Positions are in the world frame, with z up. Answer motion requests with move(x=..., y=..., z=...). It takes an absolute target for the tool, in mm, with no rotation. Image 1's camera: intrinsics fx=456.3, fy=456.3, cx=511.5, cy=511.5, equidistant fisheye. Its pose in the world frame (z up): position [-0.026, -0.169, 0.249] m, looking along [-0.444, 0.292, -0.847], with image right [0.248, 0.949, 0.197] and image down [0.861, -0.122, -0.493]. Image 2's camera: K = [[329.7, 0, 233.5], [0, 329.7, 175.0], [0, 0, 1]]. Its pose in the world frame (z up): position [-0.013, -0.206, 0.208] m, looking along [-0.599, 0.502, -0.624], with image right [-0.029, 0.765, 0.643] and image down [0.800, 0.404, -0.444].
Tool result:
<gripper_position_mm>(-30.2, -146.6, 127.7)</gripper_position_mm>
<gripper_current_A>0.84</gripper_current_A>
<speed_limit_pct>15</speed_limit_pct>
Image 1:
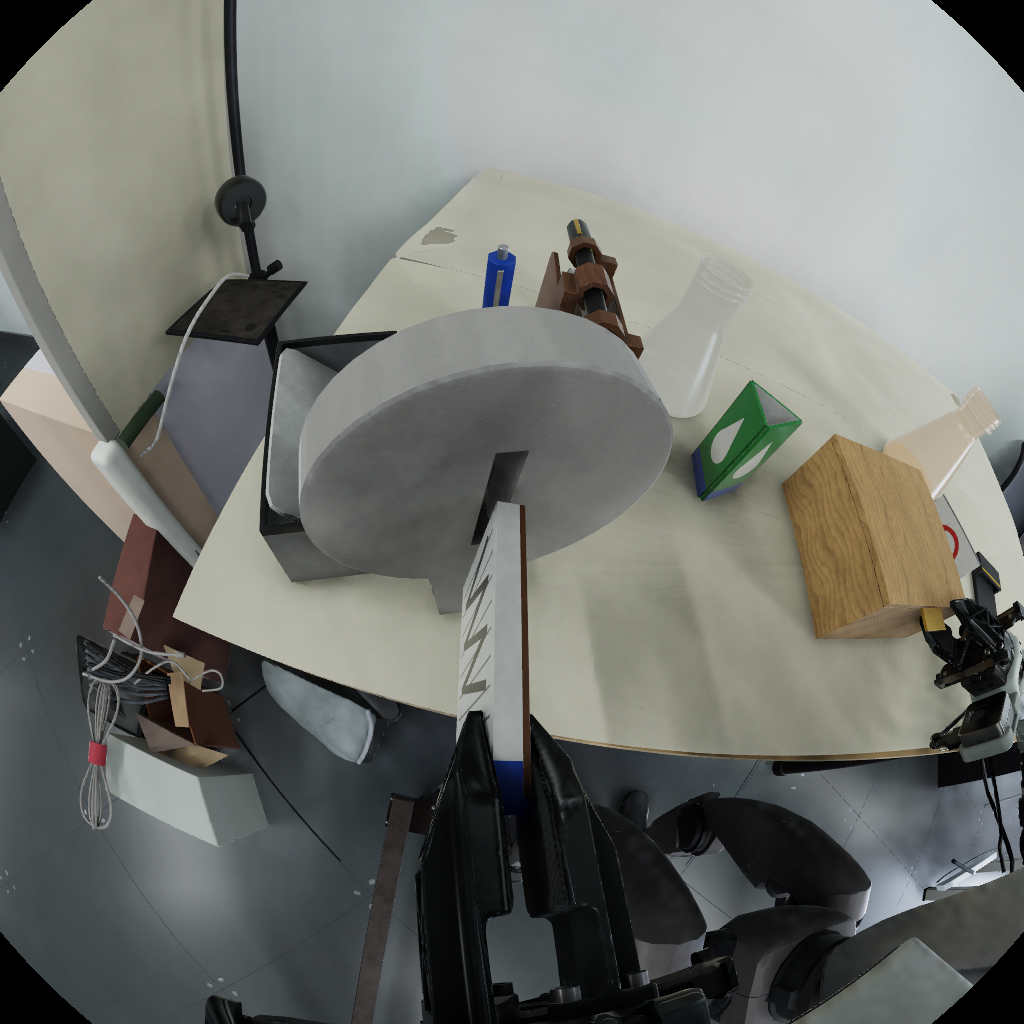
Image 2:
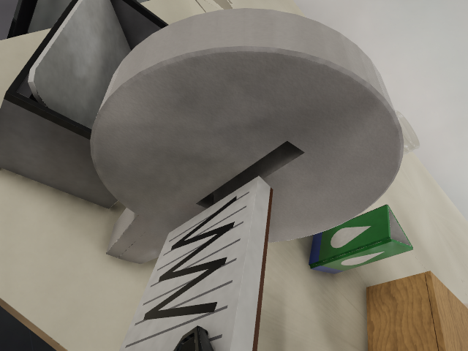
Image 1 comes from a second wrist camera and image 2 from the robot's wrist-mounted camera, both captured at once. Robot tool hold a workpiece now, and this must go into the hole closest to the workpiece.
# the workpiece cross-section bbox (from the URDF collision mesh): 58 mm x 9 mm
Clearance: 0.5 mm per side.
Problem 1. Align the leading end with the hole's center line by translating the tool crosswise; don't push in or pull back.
move(x=-30.2, y=-145.3, z=144.7)
